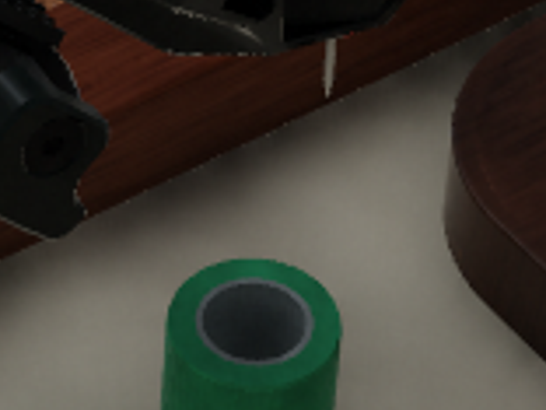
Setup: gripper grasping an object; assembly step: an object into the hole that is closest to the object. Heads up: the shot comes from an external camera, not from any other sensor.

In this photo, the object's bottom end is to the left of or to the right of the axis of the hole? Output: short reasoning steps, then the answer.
Lower end at (327, 96), hole at (254, 321)
Gap along the axis ≈ 29.2 mm
Pushed straight in, it lands at (309, 287)
Its miss has a component of 52.1 px to the right
Scale that way ≈ 9.4 px/mm
Offset = 52.1 / 9.4 = 5.5 mm
So: Right

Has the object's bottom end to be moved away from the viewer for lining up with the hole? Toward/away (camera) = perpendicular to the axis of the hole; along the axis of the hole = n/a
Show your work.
Lower end at (327, 96), hole at (254, 321)
Gap along the axis ≈ 29.2 mm
Pushed straight in, it lands at (309, 287)
Its miss has a component of 39.0 px away from the viewer
Scale that way ≈ 6.94 px/mm
Offset = 39.0 / 6.94 = 5.6 mm
So: No

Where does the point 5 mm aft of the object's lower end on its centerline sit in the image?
(329, 59)

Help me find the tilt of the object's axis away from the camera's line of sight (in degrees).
49

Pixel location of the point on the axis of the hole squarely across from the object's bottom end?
(270, 130)

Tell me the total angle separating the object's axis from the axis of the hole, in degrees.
4
